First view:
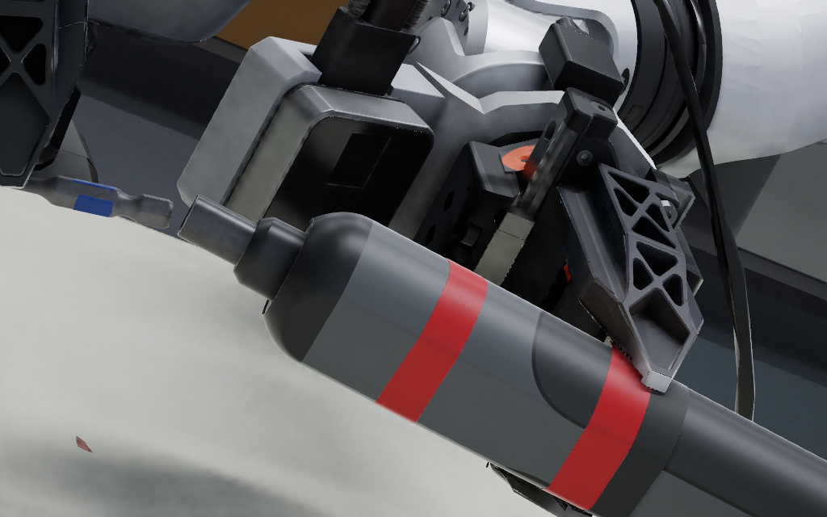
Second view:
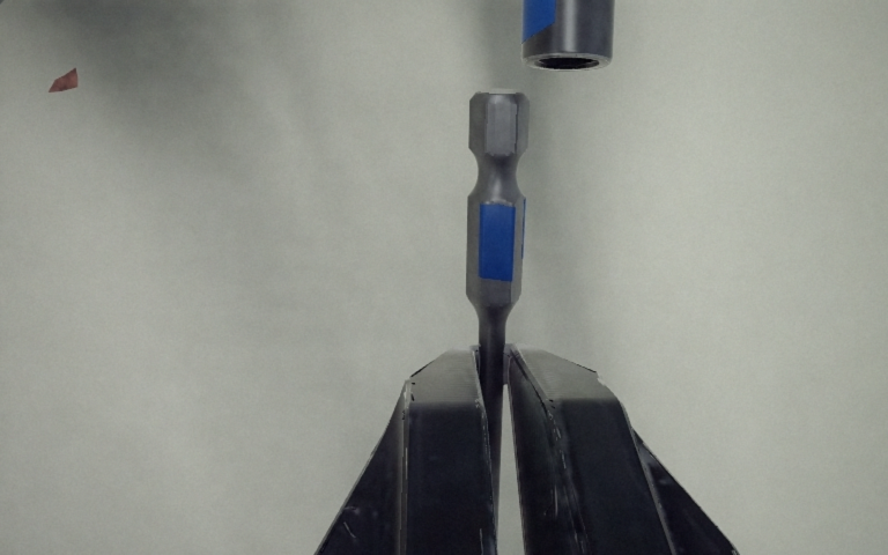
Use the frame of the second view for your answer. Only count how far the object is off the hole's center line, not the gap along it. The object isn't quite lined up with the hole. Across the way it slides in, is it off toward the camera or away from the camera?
away

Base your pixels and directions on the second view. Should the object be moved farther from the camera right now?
No

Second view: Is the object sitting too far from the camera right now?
Yes

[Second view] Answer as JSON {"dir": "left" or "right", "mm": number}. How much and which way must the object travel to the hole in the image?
{"dir": "right", "mm": 7.5}

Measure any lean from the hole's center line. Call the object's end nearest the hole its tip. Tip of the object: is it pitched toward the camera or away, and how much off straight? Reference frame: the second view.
Toward, 15°
